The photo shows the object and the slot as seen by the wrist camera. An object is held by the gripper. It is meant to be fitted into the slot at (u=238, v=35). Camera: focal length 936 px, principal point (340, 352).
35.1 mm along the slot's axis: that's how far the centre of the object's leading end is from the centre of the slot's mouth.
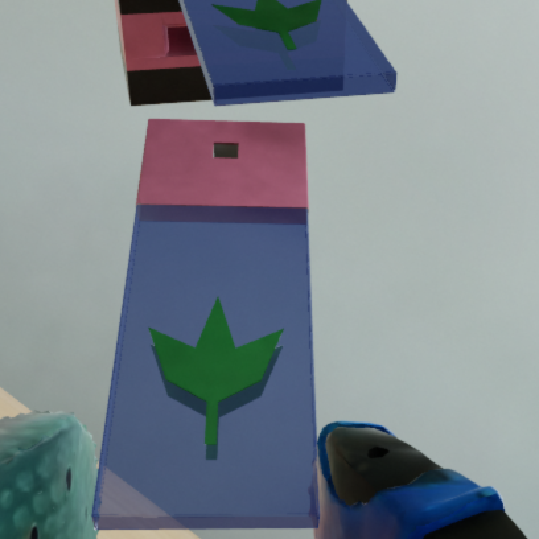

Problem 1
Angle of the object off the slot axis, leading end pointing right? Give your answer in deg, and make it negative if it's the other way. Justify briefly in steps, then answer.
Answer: Leading end at (227, 128)
50 mm back along its center line: (216, 352)
If it were straight, that would be at (285, 307)
The difference has a component of 82.7 px left
At about 7.66 px/mm, that's 82.7 / 7.66 = 10.8 mm
Its rear end leans asin(10.8 / 50) = 12° that way, so its leading end points right
Answer: 12

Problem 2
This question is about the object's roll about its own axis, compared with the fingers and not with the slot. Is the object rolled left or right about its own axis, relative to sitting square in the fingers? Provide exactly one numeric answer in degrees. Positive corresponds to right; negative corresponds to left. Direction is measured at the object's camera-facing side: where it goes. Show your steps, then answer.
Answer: Across its leading end, its midline runs from (149, 125) to (305, 130)
Square in the fingers, that would run from (149, 127) to (305, 129)
So it's rolled about 1° right
Answer: 1

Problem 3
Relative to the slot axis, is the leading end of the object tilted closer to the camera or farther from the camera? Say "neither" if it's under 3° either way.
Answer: Closer

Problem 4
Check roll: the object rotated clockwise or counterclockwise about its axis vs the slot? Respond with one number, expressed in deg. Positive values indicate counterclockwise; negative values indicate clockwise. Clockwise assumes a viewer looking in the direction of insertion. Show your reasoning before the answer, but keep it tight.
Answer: Across its leading end, its midline runs from (149, 125) to (305, 130)
Matched to the slot, that would run from (149, 125) to (305, 130)
So it's rolled about 0°
Answer: 0

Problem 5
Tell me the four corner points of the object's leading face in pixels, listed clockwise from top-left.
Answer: (148, 117), (305, 121), (304, 138), (149, 134)

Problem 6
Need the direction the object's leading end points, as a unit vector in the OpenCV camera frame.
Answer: [-0.05, -0.75, 0.66]

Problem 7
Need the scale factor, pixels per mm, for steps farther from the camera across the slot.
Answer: 5.0

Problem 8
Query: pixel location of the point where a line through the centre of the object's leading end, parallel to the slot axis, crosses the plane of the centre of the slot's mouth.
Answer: (201, 45)
